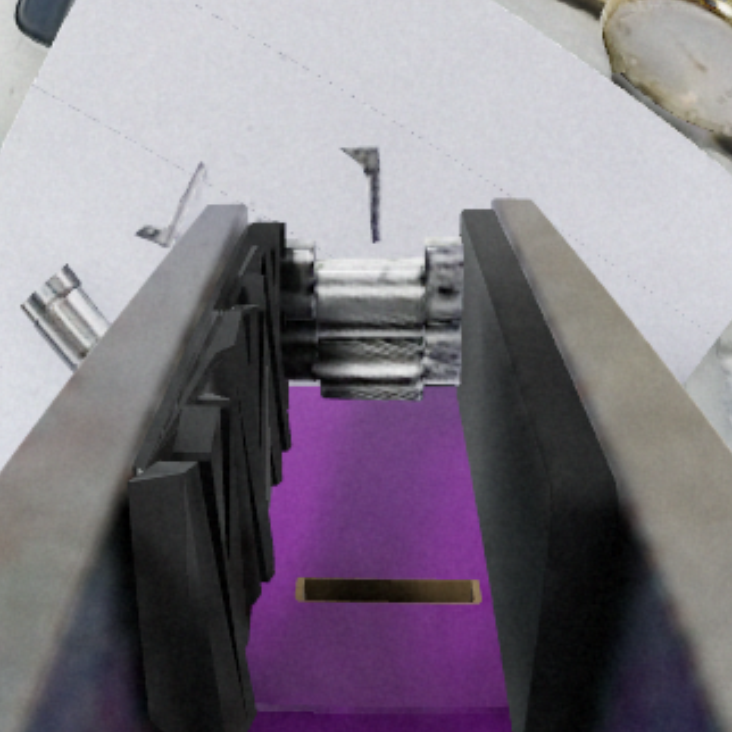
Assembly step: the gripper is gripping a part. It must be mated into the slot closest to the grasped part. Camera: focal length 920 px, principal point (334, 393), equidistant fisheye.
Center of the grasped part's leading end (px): (372, 397)
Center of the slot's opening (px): (388, 590)
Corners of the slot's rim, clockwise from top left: (304, 578), (471, 580), (474, 602), (301, 600)
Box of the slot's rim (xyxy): [301, 578, 474, 602]
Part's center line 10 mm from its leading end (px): (371, 301)
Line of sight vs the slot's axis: 54.8°
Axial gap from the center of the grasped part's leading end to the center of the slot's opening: 24 mm
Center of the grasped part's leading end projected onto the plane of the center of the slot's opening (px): (369, 600)
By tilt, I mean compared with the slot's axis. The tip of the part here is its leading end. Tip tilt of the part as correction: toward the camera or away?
As correction, the tip should be tilted 5.7° toward the camera.
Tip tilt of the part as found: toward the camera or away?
As found, the tip is tilted 5.7° away from the camera.
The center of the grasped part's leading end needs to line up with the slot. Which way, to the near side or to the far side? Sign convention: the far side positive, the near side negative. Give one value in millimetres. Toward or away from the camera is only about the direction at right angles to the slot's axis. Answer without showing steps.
2
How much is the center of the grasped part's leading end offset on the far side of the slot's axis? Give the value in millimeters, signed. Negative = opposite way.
-2
